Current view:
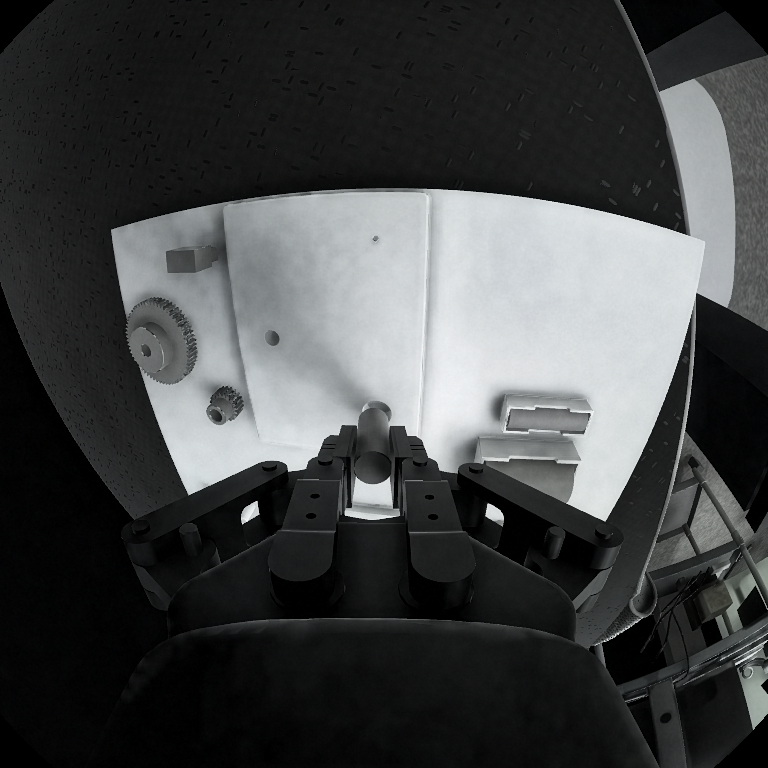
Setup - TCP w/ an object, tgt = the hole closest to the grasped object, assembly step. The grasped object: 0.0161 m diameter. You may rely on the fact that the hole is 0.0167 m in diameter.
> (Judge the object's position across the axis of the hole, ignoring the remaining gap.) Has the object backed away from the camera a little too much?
No
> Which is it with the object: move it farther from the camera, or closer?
Move it farther from the camera, 2.7 mm.
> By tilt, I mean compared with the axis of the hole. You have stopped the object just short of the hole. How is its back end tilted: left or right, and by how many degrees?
Right, 6°
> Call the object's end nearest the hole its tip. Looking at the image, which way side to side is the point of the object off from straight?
Left
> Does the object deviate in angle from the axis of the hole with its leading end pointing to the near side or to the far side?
Far side
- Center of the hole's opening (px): (376, 413)
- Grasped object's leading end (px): (373, 421)
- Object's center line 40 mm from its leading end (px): (372, 457)
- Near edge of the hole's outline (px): (380, 401)
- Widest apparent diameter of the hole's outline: 29 px
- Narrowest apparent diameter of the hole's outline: 24 px
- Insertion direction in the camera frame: [0.14, -0.47, 0.87]
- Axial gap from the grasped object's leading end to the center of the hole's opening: 12.0 mm
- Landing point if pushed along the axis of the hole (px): (376, 409)
